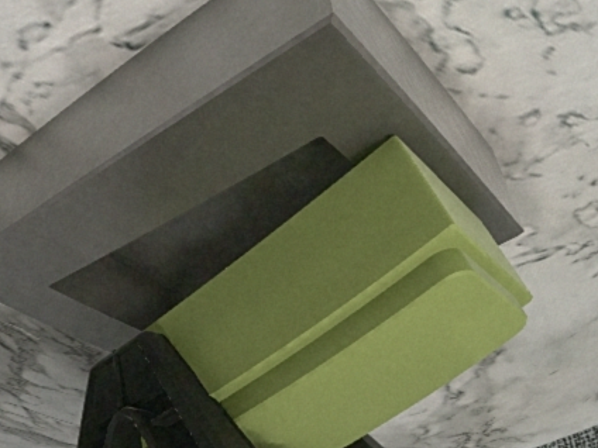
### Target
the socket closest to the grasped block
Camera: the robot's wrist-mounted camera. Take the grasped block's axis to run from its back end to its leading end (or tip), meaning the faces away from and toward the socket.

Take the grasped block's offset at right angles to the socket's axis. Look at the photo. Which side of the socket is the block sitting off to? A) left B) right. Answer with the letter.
B
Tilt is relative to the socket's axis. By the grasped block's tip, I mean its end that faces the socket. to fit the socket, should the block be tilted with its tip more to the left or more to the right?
right
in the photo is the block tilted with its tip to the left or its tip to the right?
left
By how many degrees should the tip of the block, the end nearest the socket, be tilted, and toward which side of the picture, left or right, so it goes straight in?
11° to the right
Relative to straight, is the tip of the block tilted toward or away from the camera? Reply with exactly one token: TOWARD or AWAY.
AWAY
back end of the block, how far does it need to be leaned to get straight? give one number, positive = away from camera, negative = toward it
+8°
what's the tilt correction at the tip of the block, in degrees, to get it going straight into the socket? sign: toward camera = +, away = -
+8°
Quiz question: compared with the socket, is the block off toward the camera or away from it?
Toward it
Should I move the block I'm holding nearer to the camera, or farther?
I should move it farther.
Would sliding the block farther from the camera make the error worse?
No
